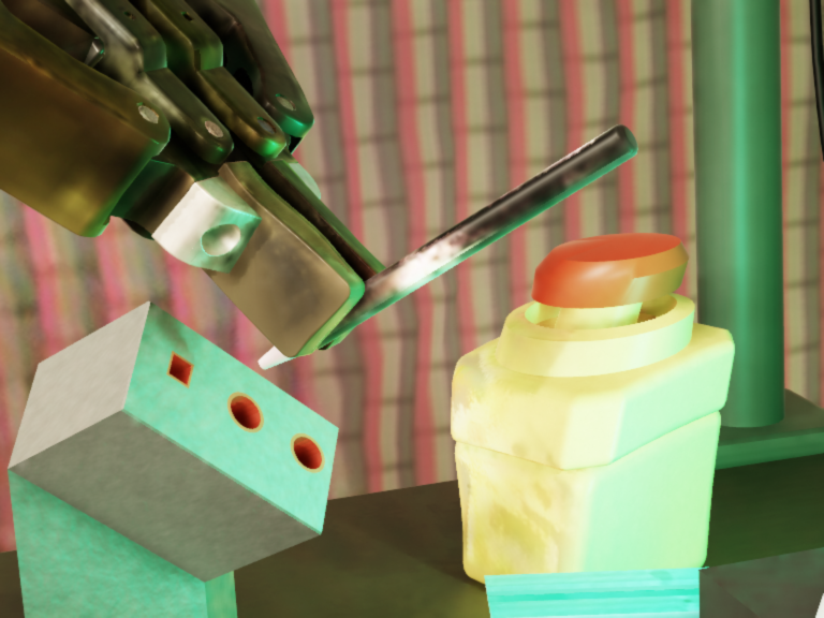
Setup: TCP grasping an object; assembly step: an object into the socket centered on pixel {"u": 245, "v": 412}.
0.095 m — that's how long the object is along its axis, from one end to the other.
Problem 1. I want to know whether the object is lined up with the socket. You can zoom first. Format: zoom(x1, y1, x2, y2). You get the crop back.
zoom(150, 320, 290, 460)
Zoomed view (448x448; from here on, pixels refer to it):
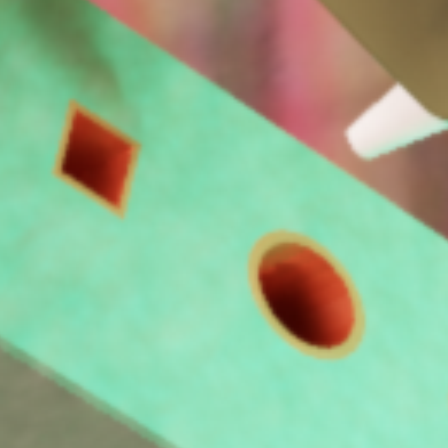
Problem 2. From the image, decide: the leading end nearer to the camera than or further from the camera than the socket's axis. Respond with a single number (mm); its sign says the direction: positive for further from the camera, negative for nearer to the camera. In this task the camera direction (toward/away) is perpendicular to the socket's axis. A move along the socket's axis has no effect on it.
-3.0
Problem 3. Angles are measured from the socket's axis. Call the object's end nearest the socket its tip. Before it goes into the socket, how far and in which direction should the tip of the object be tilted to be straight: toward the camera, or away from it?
12° away from the camera
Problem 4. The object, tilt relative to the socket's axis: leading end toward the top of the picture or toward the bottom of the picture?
Down
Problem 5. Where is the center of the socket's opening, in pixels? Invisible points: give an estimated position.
(306, 295)
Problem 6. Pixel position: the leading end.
(358, 143)
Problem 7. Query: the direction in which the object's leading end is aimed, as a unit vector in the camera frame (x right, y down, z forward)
[-0.78, 0.47, 0.41]
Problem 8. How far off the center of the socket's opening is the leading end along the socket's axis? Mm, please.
12.8 mm
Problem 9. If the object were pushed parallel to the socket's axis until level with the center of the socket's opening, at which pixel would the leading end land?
(230, 208)
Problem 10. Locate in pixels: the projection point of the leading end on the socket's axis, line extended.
(435, 233)
